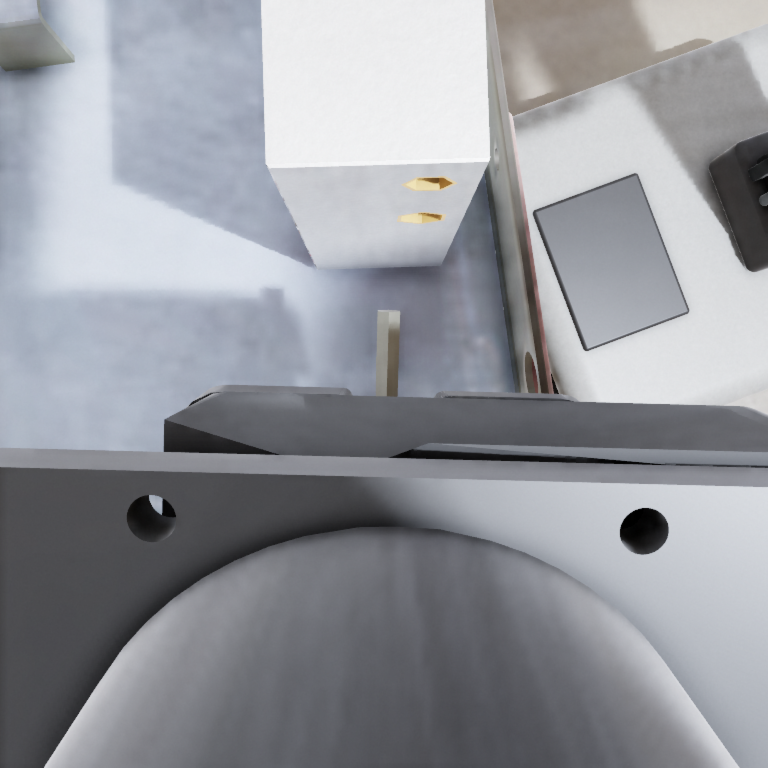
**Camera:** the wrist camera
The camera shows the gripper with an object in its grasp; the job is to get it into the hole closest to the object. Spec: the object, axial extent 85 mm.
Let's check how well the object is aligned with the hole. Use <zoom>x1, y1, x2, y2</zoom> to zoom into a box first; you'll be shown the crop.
<zoom>250, 160, 560, 470</zoom>
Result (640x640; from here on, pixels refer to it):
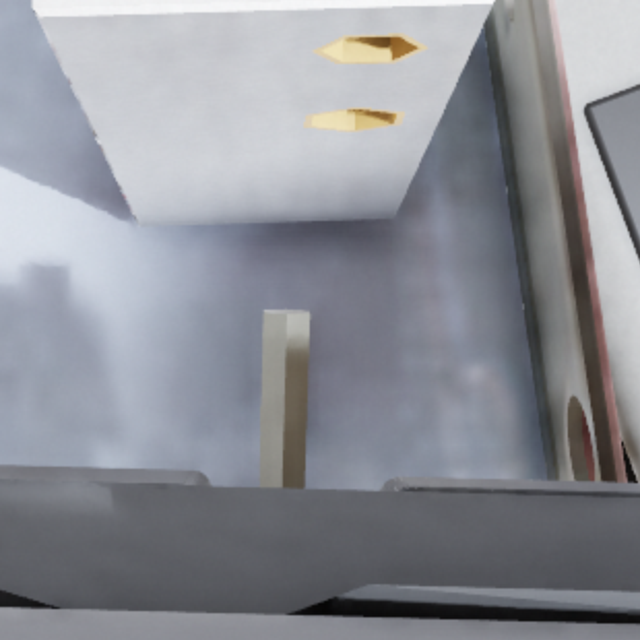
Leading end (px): (286, 311)
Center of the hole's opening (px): (353, 120)
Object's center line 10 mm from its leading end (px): (282, 409)
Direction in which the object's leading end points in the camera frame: [0.04, -0.98, -0.19]

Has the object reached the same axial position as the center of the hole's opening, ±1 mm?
No
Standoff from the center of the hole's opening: 18.8 mm
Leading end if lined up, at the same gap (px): (360, 307)
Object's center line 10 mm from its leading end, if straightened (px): (290, 410)
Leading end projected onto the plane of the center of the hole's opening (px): (280, 126)

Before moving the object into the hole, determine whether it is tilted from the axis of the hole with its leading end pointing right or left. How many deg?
5 degrees right

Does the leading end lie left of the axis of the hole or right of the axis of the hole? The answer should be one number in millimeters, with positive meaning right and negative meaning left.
-7.4

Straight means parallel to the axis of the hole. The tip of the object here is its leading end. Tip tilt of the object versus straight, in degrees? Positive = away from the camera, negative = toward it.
-12°

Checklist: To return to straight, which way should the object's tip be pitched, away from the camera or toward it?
The tip should be pitched 12° away from the camera.
